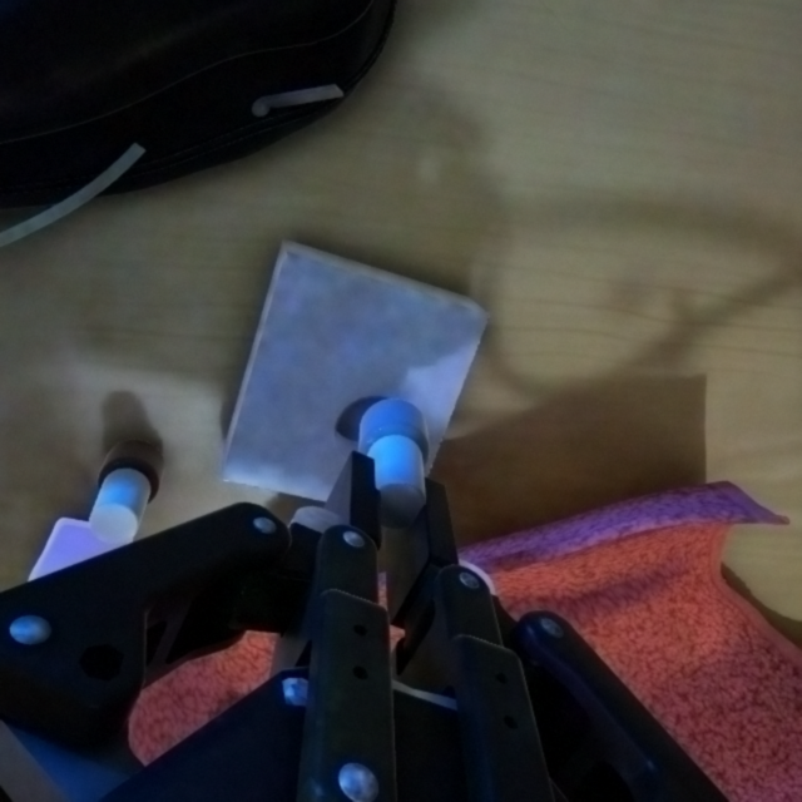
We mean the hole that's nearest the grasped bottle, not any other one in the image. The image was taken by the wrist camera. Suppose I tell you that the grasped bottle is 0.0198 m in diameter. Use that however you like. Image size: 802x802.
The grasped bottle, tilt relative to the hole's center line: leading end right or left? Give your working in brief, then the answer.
Leading end at [393, 427]
30 mm back along its center line: [395, 480]
If it were straight, that would be at [413, 472]
The difference has a component of 19.4 px left
At about 3.86 px/mm, that's 19.4 / 3.86 = 5.0 mm
Its rear end leans asin(5.0 / 30) = 10° that way, so its leading end points right
=> Right

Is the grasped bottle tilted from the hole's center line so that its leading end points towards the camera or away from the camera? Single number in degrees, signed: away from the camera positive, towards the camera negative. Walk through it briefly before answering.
Leading end at [393, 427]
30 mm back along its center line: [395, 480]
If it were straight, that would be at [413, 472]
The difference has a component of 1.1 px away from the camera
At about 3.38 px/mm, that's 1.1 / 3.38 = 0.3 mm
Its rear end leans asin(0.3 / 30) = 1° that way, so its leading end points towards the camera
=> -1

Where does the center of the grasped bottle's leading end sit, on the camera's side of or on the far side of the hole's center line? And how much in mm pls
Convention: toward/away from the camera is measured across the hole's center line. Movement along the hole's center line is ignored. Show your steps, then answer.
Leading end at [393, 427], hole at [372, 431]
Gap along the axis ≈ 23.9 mm
Pushed straight in, it lands at [380, 398]
Its miss has a component of 27.3 px towards the camera
Scale that way ≈ 2.76 px/mm
Offset = 27.3 / 2.76 = 9.9 mm
=> Camera's side, 9.9 mm

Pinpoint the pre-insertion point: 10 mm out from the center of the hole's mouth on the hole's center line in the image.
[377, 443]

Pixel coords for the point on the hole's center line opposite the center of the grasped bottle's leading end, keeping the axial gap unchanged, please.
[384, 462]
